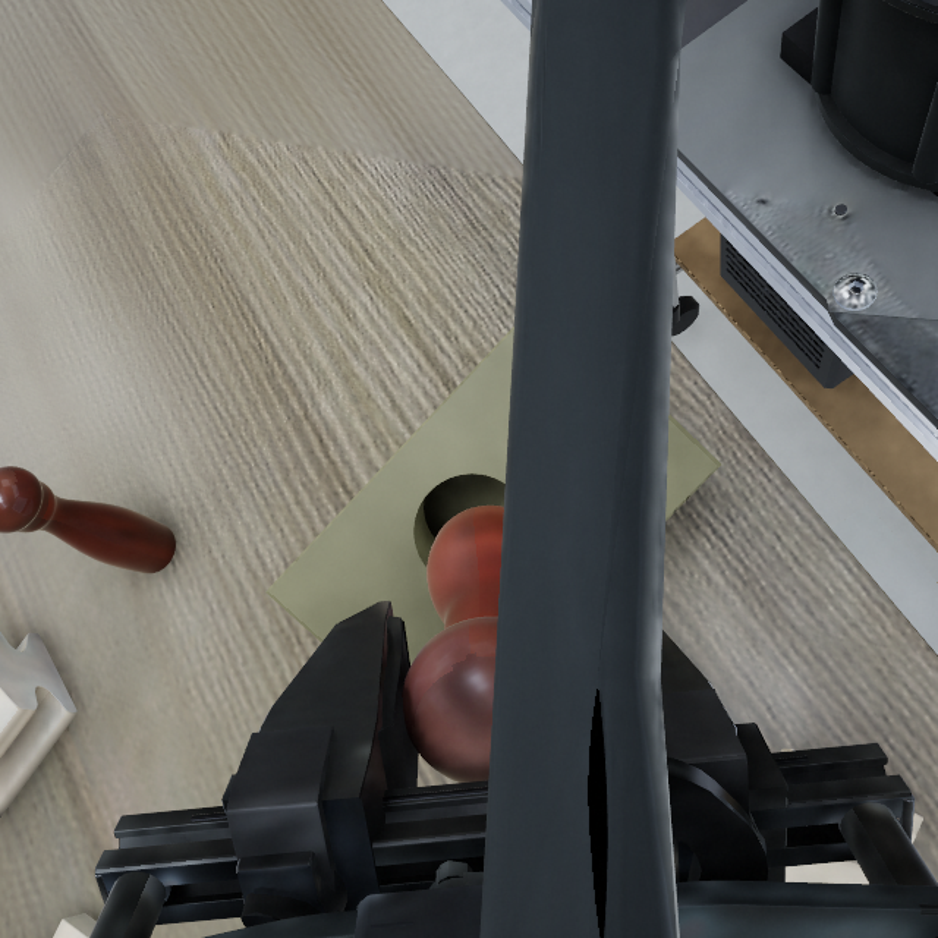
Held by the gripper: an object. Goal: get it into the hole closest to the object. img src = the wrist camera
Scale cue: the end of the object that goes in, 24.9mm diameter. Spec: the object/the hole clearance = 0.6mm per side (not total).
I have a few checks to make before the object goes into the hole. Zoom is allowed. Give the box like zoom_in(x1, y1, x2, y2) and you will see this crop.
zoom_in(310, 370, 710, 770)
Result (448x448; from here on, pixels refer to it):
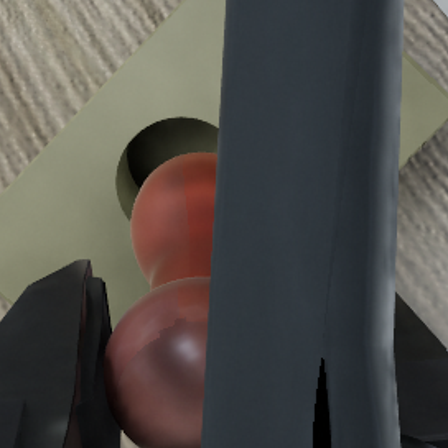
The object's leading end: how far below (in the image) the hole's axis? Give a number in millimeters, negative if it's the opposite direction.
2
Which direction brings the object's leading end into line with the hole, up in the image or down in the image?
Up
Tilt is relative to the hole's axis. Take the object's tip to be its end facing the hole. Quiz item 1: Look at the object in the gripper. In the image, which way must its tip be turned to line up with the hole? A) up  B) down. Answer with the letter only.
B
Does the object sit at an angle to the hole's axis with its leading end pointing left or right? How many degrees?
0 degrees
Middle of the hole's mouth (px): (181, 182)
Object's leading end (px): (201, 209)
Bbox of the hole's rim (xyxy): [115, 117, 247, 246]
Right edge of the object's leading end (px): (267, 210)
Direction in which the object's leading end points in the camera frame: [0.01, -0.38, 0.92]
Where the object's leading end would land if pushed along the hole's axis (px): (200, 190)
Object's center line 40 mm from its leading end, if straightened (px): (204, 272)
